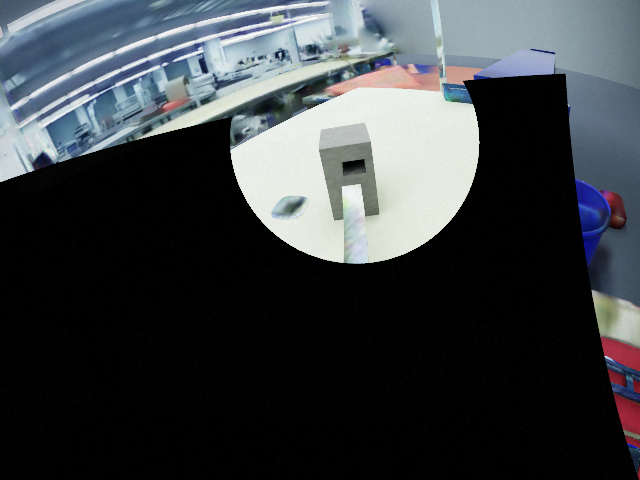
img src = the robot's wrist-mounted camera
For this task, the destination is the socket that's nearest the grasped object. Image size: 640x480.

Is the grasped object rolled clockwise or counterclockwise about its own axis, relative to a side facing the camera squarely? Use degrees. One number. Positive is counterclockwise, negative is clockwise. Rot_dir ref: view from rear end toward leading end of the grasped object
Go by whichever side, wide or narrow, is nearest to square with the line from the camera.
+2
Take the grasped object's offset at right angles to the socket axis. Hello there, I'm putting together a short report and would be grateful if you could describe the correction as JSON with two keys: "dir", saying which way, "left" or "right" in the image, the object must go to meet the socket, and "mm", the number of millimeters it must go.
{"dir": "right", "mm": 4}
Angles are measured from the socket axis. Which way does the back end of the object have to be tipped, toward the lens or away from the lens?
Toward the lens
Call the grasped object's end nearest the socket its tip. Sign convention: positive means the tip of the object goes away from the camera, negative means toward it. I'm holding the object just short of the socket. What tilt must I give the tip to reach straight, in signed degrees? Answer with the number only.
6
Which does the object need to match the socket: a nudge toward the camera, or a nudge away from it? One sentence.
It needs a nudge toward the camera.
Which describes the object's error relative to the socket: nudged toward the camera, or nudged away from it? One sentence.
It's nudged away from the camera.
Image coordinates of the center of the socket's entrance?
[354, 167]
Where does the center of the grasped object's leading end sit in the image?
[351, 189]
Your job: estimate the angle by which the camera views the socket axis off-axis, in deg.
26
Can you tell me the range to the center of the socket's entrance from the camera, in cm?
26.9 cm
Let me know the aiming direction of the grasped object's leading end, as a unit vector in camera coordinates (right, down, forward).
[0.02, -0.70, 0.71]
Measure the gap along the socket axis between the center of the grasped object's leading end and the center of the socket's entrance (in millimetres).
28
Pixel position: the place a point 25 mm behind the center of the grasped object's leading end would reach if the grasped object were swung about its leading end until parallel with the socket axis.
[353, 206]
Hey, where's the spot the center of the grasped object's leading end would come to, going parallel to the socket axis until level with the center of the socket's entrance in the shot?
[350, 173]
